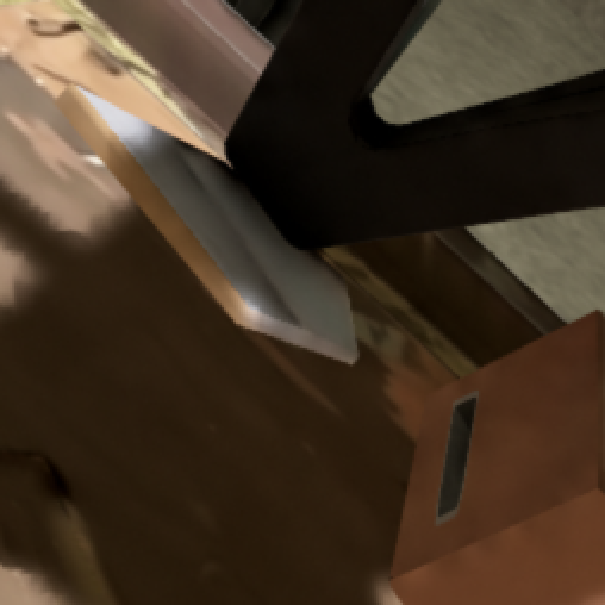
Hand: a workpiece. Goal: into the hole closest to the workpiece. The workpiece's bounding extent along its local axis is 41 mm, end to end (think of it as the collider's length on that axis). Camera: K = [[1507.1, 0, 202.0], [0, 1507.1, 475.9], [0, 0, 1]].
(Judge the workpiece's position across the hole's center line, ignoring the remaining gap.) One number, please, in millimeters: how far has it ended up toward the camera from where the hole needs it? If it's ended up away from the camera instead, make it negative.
+3.1 mm
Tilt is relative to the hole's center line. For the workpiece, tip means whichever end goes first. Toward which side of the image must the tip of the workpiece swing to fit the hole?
Left
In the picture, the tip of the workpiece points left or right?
right
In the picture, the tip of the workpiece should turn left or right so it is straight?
left
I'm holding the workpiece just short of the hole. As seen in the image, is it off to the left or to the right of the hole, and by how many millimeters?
To the left, 2.4 mm
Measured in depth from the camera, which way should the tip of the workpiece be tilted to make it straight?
Toward the camera
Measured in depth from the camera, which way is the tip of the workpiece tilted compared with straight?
Away from the camera
